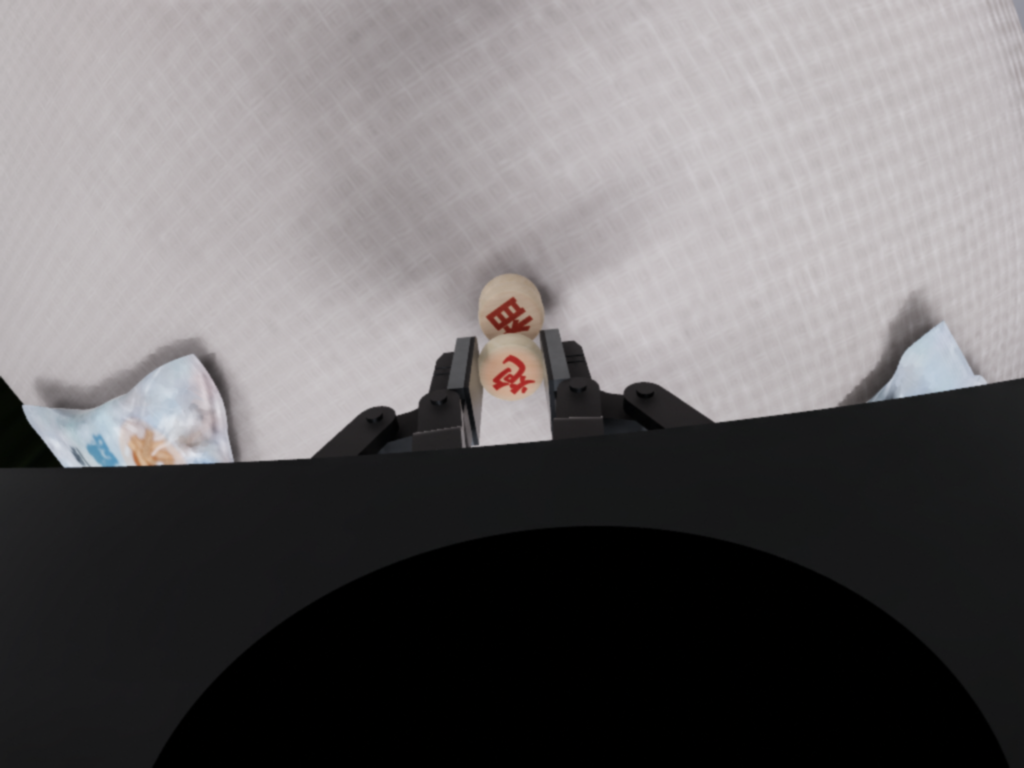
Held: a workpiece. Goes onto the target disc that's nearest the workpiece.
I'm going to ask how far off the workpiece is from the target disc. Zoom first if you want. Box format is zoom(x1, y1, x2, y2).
zoom(440, 260, 630, 450)
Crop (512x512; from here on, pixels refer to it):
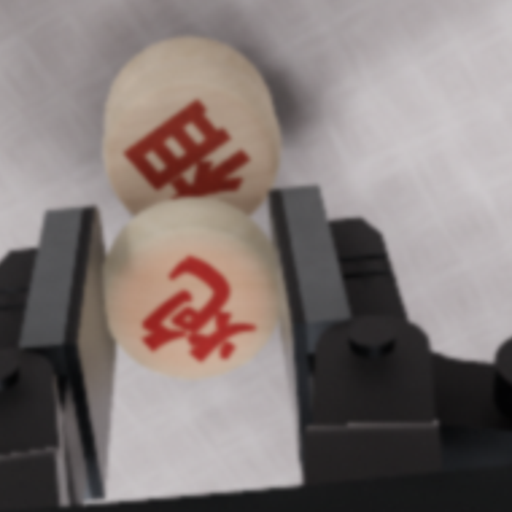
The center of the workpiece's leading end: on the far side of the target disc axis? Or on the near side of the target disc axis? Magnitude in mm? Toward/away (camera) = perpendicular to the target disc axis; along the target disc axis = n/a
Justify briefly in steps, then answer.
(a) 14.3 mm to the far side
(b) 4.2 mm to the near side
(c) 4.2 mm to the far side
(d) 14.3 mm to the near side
Leading end at (191, 269), target disc at (190, 164)
Gap along the axis ≈ 3.2 mm
Pushed straight on, it lands at (192, 258)
Its miss has a component of 93.2 px to the far side
Scale that way ≈ 6.51 px/mm
Offset = 93.2 / 6.51 = 14.3 mm
=> a
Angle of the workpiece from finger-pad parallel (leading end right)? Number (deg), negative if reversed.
0
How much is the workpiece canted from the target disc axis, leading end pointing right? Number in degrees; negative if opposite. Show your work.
Leading end at (191, 269)
10 mm back along its center line: (192, 306)
If it were straight, that would be at (187, 306)
The difference has a component of 4.7 px right
At about 7.62 px/mm, that's 4.7 / 7.62 = 0.6 mm
Its tail end leans asin(0.6 / 10) = 3° that way, so its leading end points left
=> -3
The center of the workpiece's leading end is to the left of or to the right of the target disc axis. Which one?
Right
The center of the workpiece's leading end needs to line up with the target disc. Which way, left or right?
Left
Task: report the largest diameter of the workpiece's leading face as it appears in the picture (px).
170
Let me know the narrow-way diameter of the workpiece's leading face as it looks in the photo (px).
148
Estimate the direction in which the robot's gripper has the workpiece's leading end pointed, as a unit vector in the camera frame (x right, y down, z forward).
[-0.02, -0.53, 0.85]
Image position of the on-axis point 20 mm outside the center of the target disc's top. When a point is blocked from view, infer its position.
(182, 233)
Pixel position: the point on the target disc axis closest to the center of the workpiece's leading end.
(189, 174)
